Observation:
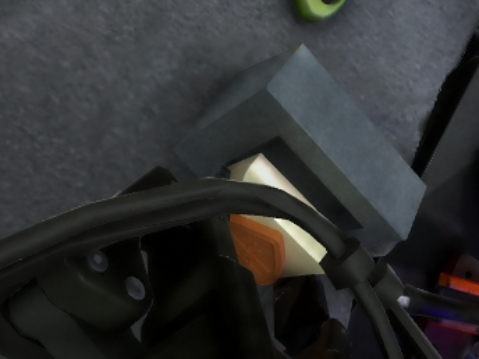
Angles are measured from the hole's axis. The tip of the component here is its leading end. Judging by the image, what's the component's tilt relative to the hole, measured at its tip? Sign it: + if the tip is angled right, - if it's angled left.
-4°
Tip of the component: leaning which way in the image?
Left
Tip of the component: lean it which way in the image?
Right
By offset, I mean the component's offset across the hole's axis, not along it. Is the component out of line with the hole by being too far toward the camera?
No
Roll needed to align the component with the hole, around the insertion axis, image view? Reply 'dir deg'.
ccw 3
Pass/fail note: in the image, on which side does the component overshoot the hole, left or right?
Left
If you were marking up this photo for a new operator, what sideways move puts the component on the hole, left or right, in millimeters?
Right, 4 mm
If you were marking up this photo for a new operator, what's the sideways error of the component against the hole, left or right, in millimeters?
Left, 4 mm
